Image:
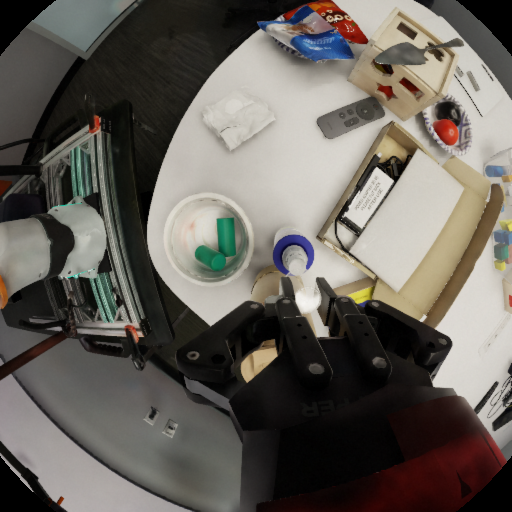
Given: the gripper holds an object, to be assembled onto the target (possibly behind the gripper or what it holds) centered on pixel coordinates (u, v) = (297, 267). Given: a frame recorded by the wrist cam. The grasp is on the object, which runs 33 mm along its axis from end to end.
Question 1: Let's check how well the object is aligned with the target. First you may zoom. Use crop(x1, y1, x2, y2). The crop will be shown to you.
crop(240, 220, 340, 320)
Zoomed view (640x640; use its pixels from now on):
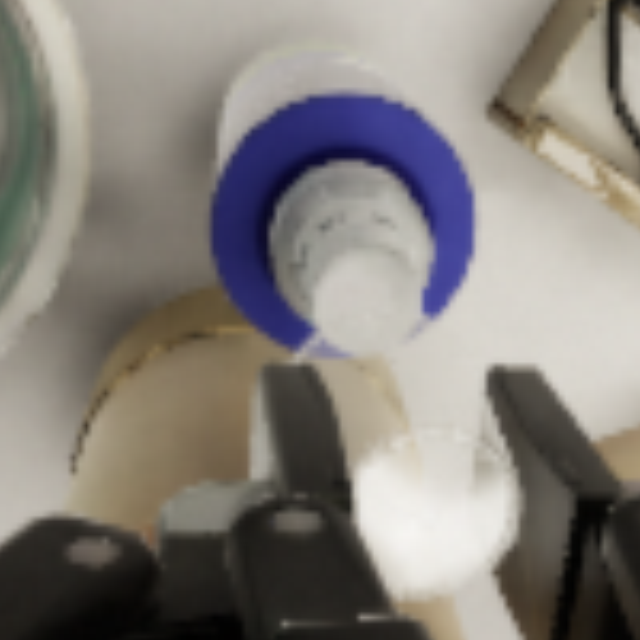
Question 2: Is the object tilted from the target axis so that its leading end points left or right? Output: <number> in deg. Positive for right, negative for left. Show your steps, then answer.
Leading end at [379, 409]
30 mm back along its center line: [423, 504]
If it were straight, that would be at [402, 501]
The difference has a component of 18.6 px right
At about 9.1 px/mm, that's 18.6 / 9.1 = 2.0 mm
Its tail end leans asin(2.0 / 30) = 4° that way, so its leading end points left
Answer: -4
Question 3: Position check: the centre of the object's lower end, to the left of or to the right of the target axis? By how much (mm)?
Left, 2.3 mm
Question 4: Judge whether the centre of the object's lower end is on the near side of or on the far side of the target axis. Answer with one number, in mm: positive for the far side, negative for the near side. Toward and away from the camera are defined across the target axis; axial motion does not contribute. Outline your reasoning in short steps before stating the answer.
Leading end at [379, 409], target at [366, 301]
Gap along the axis ≈ 34.8 mm
Pushed straight on, it lands at [359, 333]
Its miss has a component of 28.4 px to the far side
Scale that way ≈ 6.3 px/mm
Offset = 28.4 / 6.3 = 4.5 mm
Answer: 4.5
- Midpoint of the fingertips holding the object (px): [395, 437]
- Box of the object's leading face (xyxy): [274, 307, 482, 506]
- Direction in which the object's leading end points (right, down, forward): [0.02, -0.23, 0.97]
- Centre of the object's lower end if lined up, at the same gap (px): [388, 373]
